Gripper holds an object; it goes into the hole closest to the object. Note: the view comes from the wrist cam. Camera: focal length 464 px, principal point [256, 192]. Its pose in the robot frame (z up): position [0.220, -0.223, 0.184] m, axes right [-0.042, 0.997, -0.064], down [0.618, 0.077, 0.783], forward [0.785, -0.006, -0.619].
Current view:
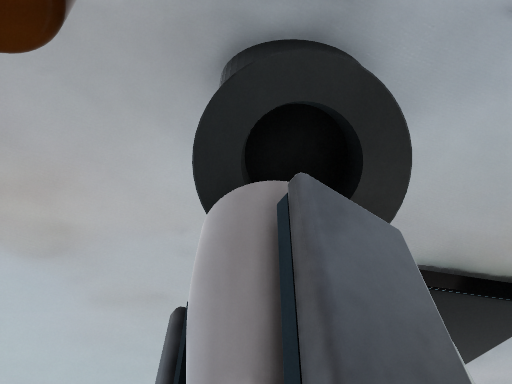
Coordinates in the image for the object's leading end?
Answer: [273, 240]
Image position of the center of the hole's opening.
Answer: [301, 163]
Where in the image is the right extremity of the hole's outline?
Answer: [363, 163]
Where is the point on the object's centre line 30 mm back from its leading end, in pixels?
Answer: [275, 368]
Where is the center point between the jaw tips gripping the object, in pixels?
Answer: [277, 278]
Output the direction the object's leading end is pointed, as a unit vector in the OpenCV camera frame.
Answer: [0.02, -0.56, 0.83]
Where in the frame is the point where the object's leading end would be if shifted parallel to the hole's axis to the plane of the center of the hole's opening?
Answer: [271, 214]
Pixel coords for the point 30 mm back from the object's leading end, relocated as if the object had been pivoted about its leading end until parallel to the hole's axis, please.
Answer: [277, 296]
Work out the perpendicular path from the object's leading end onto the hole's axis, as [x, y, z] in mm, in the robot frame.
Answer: [-10.2, 6.6, -9.4]
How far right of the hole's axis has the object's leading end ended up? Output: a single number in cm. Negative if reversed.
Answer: -0.8
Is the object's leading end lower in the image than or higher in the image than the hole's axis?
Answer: lower
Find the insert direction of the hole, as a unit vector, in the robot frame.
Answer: [0.67, 0.00, -0.74]
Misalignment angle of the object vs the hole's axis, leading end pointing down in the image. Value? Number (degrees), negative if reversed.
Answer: -24
